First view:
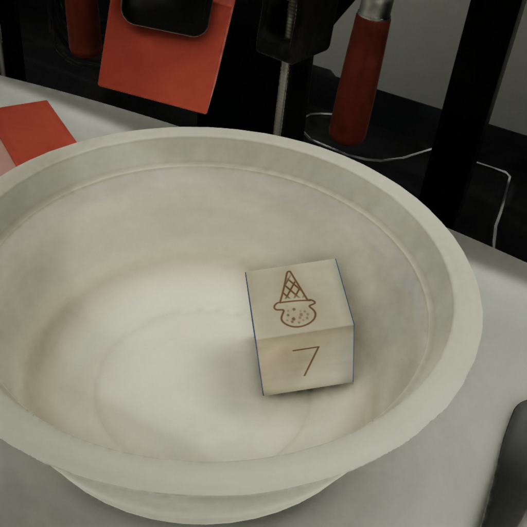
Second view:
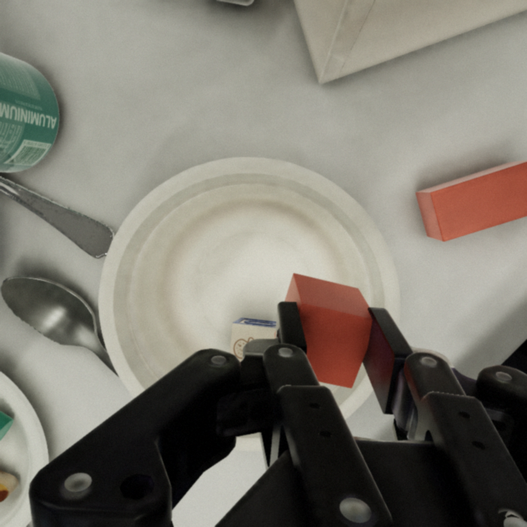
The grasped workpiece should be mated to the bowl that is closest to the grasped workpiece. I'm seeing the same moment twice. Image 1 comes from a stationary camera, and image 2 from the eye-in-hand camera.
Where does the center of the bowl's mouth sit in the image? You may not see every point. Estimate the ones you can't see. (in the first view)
(210,256)
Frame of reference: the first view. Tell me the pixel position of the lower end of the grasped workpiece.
(160,84)
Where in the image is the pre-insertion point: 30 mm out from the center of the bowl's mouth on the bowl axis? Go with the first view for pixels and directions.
(214,166)
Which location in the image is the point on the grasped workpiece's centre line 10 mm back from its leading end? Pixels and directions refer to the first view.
(167,50)
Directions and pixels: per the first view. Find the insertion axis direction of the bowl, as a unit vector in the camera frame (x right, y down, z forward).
[-0.08, 0.78, 0.63]
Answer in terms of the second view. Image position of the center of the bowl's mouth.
(247,311)
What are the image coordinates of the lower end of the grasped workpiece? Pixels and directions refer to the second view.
(315,311)
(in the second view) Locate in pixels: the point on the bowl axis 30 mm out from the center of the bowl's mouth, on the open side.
(242,329)
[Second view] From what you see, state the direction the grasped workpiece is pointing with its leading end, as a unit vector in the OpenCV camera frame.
[-0.05, -0.35, 0.93]
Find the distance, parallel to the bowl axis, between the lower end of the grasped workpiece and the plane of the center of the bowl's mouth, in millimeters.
38.1 mm
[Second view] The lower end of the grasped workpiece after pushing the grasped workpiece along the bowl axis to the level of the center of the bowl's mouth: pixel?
(310,292)
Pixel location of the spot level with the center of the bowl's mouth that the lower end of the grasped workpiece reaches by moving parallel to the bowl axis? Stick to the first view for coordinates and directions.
(161,196)
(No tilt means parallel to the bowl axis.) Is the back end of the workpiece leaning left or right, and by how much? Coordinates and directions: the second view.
Right, 5°
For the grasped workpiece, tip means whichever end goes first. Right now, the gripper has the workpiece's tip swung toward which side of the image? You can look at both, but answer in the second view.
Left
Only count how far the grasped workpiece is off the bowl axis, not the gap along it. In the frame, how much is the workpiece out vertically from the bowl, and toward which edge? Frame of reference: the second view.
10.7 mm, toward the top edge
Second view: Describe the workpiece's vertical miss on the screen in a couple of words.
Too far up
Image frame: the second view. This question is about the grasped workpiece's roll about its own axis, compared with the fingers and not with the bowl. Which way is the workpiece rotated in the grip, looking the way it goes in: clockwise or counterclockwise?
clockwise
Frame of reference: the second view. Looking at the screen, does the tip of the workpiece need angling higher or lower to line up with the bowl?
Lower
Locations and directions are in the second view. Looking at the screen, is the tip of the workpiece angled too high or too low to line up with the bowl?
Too high
